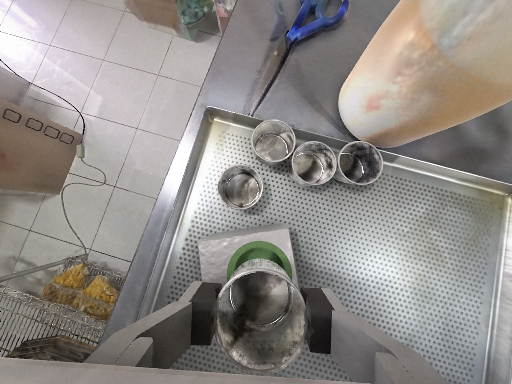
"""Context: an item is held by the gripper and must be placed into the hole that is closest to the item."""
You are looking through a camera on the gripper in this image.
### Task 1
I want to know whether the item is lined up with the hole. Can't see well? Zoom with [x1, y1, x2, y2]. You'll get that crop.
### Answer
[210, 210, 340, 340]
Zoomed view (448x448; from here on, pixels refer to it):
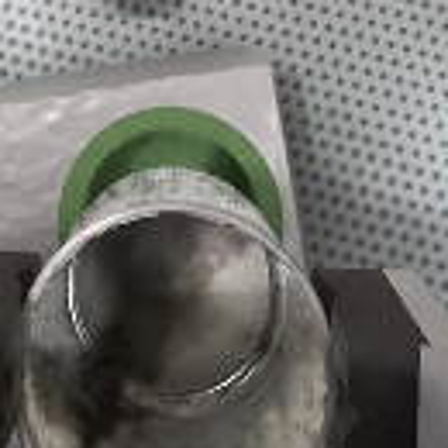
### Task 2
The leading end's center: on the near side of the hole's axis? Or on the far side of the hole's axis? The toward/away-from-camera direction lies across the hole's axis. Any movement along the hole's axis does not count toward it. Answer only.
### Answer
Near side
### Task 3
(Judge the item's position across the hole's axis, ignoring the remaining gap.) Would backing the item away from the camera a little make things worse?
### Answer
No
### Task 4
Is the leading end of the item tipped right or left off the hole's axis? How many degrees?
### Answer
Right, 0.9°
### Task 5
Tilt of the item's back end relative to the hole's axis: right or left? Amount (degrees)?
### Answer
Left, 0.9°
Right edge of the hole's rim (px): [260, 217]
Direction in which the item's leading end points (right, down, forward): [0.02, 0.14, 0.99]
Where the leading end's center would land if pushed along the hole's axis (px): [168, 211]
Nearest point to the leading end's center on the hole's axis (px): [174, 295]
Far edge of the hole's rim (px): [175, 318]
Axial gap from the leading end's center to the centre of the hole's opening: 28.7 mm
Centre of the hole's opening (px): [170, 222]
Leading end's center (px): [172, 281]
